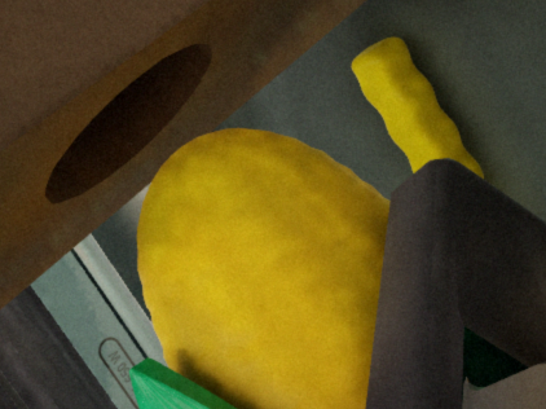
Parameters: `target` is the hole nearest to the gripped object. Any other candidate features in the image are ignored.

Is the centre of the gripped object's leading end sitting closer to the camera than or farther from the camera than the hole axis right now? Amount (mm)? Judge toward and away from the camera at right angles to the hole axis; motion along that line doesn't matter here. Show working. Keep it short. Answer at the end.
Leading end at [184, 151], hole at [133, 124]
Gap along the axis ≈ 6.4 mm
Pushed straight in, it lands at [149, 116]
Its miss has a component of 5.5 px farther from the camera
Scale that way ≈ 1.96 px/mm
Offset = 5.5 / 1.96 = 2.8 mm
Answer: 2.8 mm farther

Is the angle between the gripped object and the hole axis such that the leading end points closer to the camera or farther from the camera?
Farther

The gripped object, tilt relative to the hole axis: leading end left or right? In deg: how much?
8 degrees right

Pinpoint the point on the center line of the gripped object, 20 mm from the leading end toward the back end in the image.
[277, 279]

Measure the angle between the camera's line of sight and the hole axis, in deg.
76

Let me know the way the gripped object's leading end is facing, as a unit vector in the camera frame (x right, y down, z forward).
[-0.59, -0.75, 0.30]

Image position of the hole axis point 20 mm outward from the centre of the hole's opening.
[246, 239]

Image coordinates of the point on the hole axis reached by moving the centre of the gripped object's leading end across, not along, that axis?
[168, 161]
